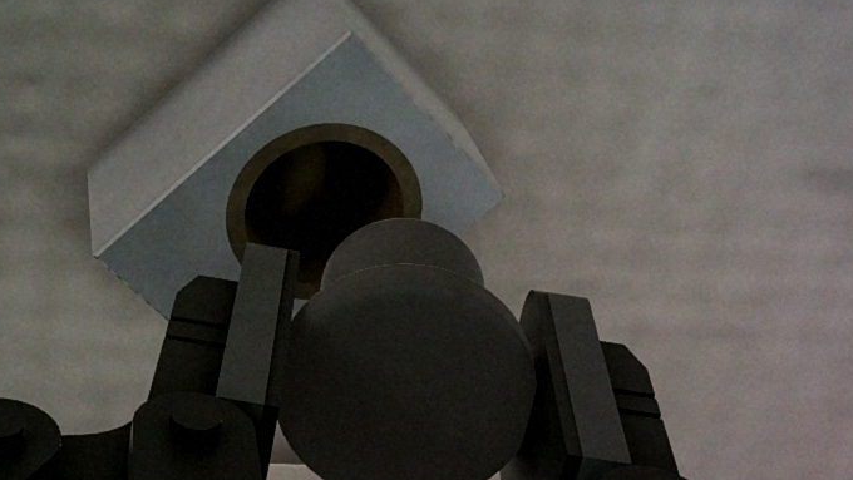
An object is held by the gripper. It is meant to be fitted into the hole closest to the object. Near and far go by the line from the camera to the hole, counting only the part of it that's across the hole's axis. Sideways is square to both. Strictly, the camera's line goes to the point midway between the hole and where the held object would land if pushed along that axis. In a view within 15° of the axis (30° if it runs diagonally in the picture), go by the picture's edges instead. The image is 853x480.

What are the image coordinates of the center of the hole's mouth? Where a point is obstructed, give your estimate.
[324, 214]

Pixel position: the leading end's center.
[402, 286]

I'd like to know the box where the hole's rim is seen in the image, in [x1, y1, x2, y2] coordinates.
[245, 140, 403, 284]

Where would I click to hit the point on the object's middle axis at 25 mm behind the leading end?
[404, 388]

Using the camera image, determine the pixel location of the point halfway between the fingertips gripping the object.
[400, 361]

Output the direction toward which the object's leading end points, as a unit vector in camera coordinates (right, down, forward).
[0.08, -0.45, 0.89]

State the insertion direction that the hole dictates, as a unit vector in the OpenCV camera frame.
[-0.12, -0.47, 0.87]

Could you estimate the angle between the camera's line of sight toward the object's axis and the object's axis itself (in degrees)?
28 degrees

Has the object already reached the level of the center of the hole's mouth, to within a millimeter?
no

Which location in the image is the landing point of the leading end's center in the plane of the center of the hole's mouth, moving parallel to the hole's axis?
[372, 214]

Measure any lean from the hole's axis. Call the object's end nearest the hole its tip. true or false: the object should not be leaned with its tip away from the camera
true

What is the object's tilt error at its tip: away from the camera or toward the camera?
The tip is off by 5° away from the camera.

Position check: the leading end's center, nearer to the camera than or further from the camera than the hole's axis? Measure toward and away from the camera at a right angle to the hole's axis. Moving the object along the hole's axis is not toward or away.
further

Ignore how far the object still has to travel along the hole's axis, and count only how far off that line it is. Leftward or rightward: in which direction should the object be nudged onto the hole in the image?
Leftward

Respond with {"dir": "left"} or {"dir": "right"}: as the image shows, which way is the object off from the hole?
{"dir": "right"}

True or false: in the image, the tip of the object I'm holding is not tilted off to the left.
True

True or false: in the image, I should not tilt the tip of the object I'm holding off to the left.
False
